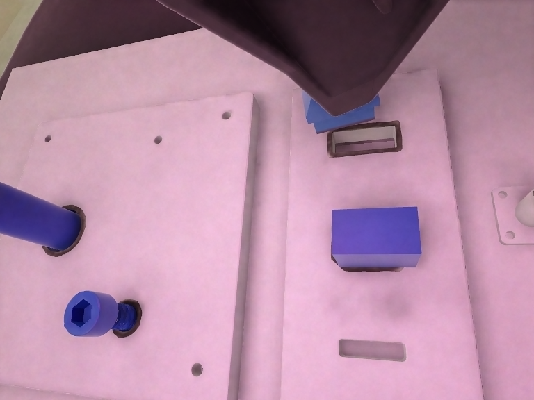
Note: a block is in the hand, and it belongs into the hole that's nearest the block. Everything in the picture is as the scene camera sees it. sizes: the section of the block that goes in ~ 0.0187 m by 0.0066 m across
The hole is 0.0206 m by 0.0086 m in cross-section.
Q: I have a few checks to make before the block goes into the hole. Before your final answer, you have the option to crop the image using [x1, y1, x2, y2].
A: [260, 50, 430, 220]
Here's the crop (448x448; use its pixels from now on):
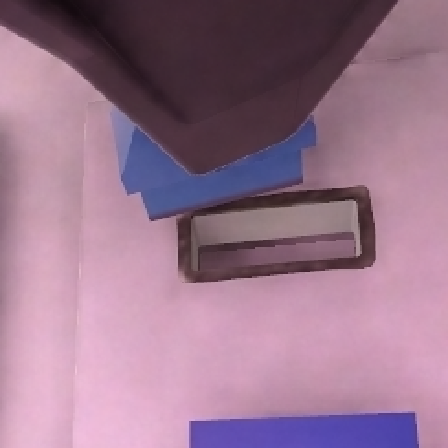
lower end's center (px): (220, 181)
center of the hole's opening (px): (272, 234)
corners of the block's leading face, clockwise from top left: (141, 179), (292, 140), (304, 183), (149, 222)
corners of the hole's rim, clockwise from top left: (189, 213), (357, 195), (362, 256), (190, 271)
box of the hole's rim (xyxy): [189, 195, 362, 271]
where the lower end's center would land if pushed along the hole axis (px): (225, 210)
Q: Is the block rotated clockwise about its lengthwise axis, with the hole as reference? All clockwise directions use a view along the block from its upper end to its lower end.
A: no
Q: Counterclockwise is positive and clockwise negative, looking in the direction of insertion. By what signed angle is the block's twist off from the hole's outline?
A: +10°
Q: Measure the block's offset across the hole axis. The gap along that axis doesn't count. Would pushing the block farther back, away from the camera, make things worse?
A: Yes
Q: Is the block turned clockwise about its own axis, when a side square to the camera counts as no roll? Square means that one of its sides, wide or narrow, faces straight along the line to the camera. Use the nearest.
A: no
